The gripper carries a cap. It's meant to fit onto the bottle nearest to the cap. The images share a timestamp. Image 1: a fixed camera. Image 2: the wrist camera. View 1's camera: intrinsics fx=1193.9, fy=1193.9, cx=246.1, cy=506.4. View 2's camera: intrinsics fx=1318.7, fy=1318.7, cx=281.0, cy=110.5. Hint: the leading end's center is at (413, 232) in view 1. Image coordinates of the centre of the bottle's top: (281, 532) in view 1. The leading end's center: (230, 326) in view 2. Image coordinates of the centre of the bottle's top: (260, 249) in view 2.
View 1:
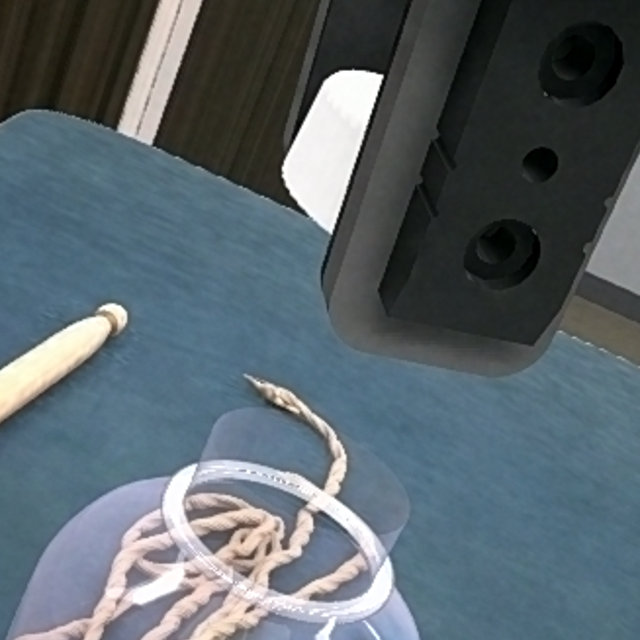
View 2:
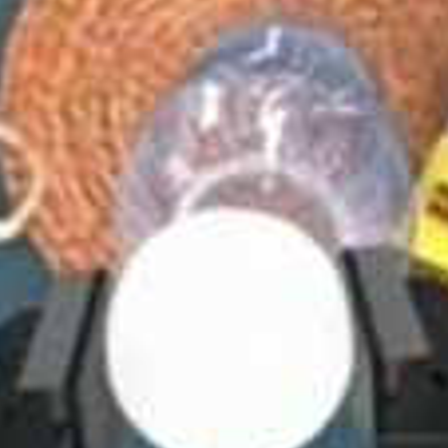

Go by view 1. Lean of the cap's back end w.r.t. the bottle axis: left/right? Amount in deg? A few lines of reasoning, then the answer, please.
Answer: Leading end at (413, 232)
10 mm back along its center line: (459, 148)
If it were straight, that would be at (455, 145)
The difference has a component of 4.8 px right
At about 9.65 px/mm, that's 4.8 / 9.65 = 0.5 mm
Its back end leans asin(0.5 / 10) = 3° that way, so its leading end points left
So: 3° right
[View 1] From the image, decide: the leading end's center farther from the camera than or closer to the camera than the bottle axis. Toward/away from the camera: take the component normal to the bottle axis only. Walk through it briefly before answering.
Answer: View 1: leading end at (413, 232), bottle at (281, 532)
View 2: leading end at (230, 326), bottle at (260, 249)
Let g be the gap along the axis, d the offset away from view 1's camera, and s the offset to the right in view 1
s ≈ -1.4 mm
In view 1 it looks 35.4 mm out along the axis: 0.87 g + 0.5 d = 35.4
In view 2 it looks -2.5 mm across the axis (right is positive): -0.99 d + 0.14 s = -2.5
Solving: g = 39.4 mm, d = 2.3 mm
So: Farther
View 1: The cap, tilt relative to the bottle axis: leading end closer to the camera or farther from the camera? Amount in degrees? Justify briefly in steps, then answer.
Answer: If it were straight, the cap would be seen about 75° from end-on
It's seen about 73° from end-on
Its back end leans 75 - 73 = 2° closer to the camera, so its leading end points farther from the camera
So: 2° farther
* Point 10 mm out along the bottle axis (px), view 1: (313, 466)
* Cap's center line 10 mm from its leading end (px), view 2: (229, 346)
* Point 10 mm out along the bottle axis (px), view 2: (258, 264)
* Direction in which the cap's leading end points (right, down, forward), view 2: [-0.03, -0.10, 0.99]
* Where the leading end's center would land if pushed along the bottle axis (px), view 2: (244, 253)
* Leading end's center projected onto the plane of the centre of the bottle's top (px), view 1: (275, 518)
